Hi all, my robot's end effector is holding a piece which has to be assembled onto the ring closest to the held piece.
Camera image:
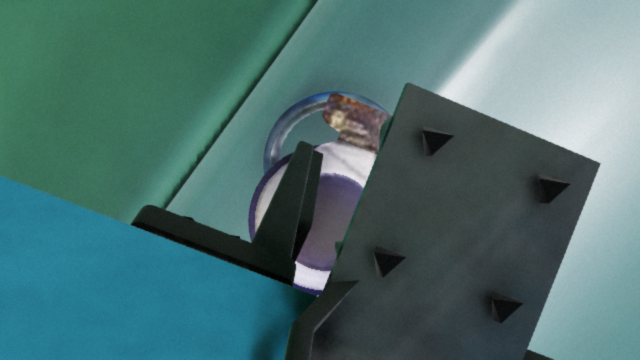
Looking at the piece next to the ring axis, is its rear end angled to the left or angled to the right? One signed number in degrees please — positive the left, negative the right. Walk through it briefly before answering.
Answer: Leading end at (335, 198)
10 mm back along its center line: (337, 207)
If it were straight, that would be at (337, 212)
The difference has a component of 0.8 px to the right
At about 3.77 px/mm, that's 0.8 / 3.77 = 0.2 mm
Its rear end leans asin(0.2 / 10) = 1° that way, so its leading end points to the left
Answer: -1
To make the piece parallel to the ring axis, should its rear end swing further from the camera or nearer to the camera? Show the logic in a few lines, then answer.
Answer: Leading end at (335, 198)
10 mm back along its center line: (337, 207)
If it were straight, that would be at (337, 212)
The difference has a component of 4.5 px nearer to the camera
At about 3.48 px/mm, that's 4.5 / 3.48 = 1.3 mm
Its rear end leans asin(1.3 / 10) = 7° that way, so its leading end points further from the camera
Answer: Further
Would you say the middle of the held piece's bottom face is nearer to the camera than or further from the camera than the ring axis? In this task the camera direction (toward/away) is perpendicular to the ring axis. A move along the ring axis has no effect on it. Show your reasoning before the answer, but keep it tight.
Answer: Leading end at (335, 198), ring at (336, 165)
Gap along the axis ≈ 39.4 mm
Pushed straight on, it lands at (332, 154)
Its miss has a component of 11.5 px nearer to the camera
Scale that way ≈ 2.83 px/mm
Offset = 11.5 / 2.83 = 4.1 mm
Answer: Nearer
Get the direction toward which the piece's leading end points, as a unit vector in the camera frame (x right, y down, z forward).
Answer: [-0.02, -0.22, 0.98]
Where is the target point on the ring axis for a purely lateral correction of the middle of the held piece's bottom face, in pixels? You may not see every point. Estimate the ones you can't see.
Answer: (340, 211)
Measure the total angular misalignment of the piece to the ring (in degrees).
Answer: 8
